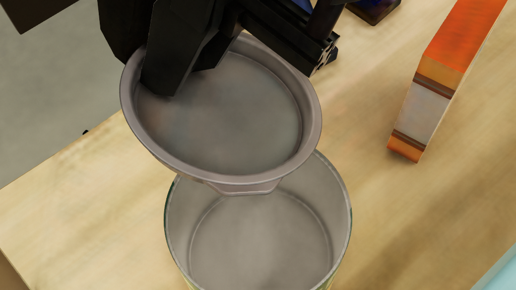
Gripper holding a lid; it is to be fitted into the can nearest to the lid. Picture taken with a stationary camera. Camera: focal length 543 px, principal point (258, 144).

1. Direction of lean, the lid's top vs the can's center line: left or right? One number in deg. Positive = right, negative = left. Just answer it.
+19
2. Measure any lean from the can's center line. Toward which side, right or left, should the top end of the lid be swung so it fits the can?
left
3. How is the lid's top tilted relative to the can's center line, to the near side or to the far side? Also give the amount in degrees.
Far side, 7°
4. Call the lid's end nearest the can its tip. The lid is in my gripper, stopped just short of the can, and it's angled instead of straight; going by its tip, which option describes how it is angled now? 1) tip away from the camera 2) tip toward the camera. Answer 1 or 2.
2
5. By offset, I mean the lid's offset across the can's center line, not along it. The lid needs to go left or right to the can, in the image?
Right
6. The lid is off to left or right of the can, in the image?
Left
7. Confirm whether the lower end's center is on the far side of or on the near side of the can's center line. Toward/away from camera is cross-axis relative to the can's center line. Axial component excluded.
Far side
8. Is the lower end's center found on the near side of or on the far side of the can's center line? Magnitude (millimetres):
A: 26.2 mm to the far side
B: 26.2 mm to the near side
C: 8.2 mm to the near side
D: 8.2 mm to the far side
A
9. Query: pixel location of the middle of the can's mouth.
(257, 214)
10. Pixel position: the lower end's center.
(219, 113)
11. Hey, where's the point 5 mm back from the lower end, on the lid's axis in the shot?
(223, 104)
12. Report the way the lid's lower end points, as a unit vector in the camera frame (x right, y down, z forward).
[-0.29, 0.58, 0.76]
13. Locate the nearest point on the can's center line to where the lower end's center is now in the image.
(256, 183)
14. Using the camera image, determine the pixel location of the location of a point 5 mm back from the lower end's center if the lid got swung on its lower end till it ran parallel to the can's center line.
(218, 105)
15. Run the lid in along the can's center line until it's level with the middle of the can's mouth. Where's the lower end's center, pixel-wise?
(225, 150)
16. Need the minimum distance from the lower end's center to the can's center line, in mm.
27.8 mm
